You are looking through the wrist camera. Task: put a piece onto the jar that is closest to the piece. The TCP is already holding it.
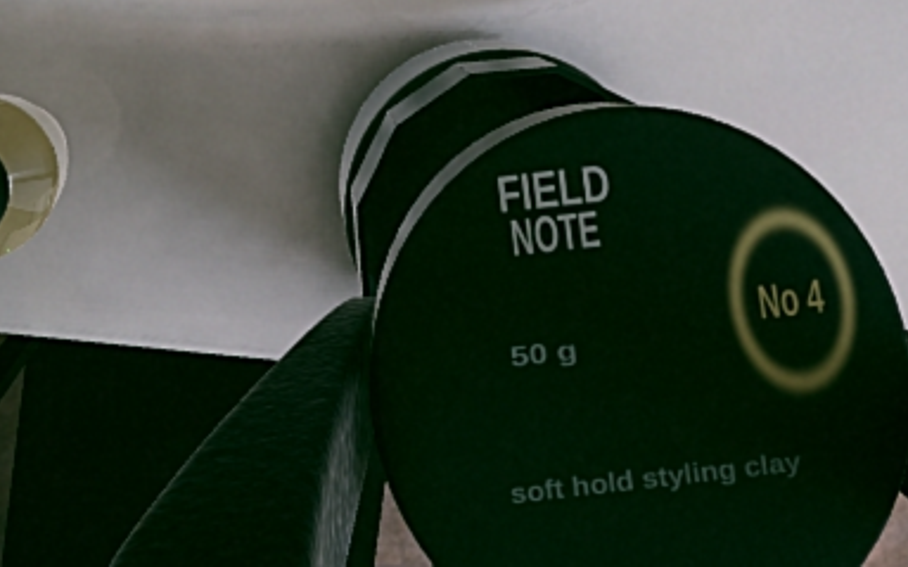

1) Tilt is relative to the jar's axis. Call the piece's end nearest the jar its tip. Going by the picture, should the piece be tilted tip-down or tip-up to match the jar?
tip-up
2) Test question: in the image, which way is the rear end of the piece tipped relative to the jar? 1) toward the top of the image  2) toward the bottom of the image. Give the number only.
1
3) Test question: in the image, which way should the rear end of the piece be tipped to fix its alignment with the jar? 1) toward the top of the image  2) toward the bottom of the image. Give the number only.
2
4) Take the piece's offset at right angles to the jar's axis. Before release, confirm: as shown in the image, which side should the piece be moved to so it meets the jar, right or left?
Left
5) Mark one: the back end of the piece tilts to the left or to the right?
left
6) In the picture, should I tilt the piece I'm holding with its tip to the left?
Yes
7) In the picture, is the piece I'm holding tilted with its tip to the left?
No
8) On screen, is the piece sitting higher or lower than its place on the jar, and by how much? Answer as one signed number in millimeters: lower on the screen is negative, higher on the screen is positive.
-6.2 mm
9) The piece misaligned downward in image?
Yes
